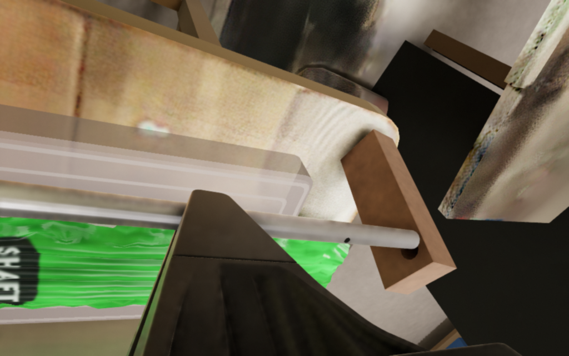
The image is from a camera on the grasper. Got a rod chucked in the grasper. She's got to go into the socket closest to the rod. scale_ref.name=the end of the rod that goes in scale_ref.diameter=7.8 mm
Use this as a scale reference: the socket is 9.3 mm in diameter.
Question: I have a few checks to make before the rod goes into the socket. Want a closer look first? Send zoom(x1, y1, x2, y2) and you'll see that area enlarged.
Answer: zoom(370, 170, 470, 270)
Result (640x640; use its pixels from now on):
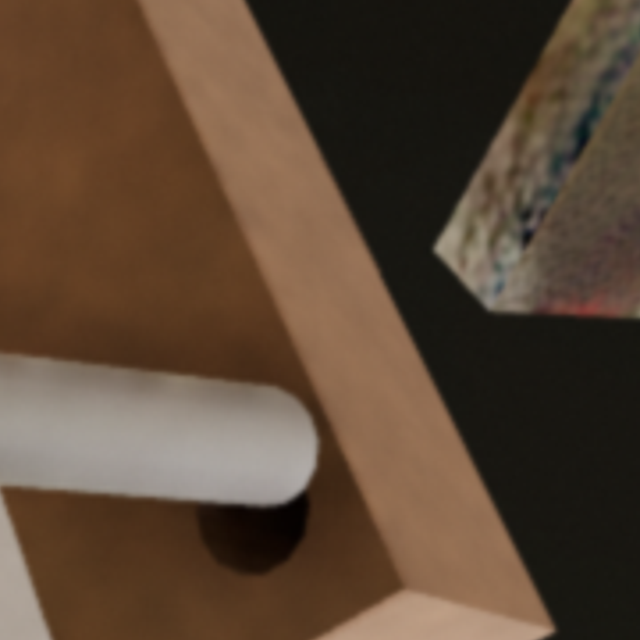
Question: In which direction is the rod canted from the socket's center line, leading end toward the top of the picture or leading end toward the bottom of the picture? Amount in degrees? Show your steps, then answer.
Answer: Leading end at [277, 447]
20 mm back along its center line: [69, 426]
If it were straight, that would be at [77, 384]
The difference has a component of 42.2 px toward the bottom of the picture
At about 16.35 px/mm, that's 42.2 / 16.35 = 2.6 mm
Its rear end leans asin(2.6 / 20) = 7° that way, so its leading end points toward the top of the picture
=> 7 degrees up
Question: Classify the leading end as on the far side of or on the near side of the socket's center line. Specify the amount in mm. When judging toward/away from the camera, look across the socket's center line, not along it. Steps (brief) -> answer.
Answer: Leading end at [277, 447], socket at [251, 508]
Gap along the axis ≈ 7.2 mm
Pushed straight in, it lands at [342, 467]
Its miss has a component of 77.4 px to the near side
Scale that way ≈ 12.59 px/mm
Offset = 77.4 / 12.59 = 6.1 mm
=> 6.1 mm to the near side
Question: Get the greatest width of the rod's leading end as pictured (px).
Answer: 118
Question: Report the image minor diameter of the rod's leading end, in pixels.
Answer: 97
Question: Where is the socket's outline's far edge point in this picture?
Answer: [199, 492]
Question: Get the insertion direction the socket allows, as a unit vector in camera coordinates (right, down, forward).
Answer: [0.80, 0.28, 0.53]
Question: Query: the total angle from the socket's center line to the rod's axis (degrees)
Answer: 7
